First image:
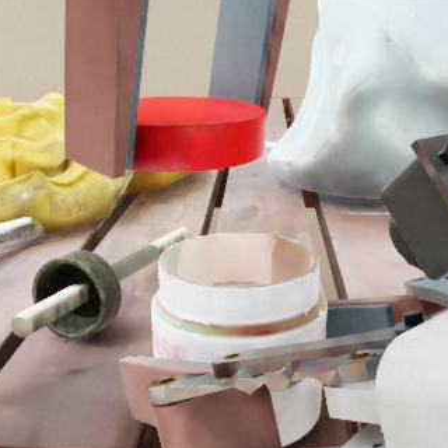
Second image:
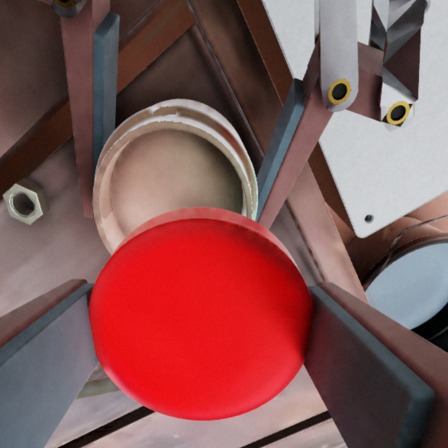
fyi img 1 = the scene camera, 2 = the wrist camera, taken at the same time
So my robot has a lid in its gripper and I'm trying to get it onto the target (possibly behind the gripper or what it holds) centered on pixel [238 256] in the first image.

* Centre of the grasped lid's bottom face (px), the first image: (173, 149)
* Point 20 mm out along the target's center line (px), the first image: (237, 195)
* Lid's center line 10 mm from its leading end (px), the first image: (173, 117)
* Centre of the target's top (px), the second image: (173, 216)
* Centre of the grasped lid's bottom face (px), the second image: (202, 315)
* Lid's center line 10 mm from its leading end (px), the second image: (201, 332)
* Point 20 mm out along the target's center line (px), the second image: (167, 236)
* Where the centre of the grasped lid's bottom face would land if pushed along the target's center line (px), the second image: (203, 266)
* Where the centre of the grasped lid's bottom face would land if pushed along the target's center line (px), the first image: (178, 255)

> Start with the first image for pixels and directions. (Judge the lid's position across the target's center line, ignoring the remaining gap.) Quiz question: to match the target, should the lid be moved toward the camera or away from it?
Toward it

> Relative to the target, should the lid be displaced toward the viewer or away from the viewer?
Toward the viewer

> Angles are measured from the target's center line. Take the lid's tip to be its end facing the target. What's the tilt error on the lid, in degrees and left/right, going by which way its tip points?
2° left

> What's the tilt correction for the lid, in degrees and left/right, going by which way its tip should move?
2° right

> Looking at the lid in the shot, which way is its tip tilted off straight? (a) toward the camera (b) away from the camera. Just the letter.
b

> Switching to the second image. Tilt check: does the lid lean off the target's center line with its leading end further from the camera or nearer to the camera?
Further

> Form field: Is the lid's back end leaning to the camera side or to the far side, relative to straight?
The back end leans 3° to the camera side.
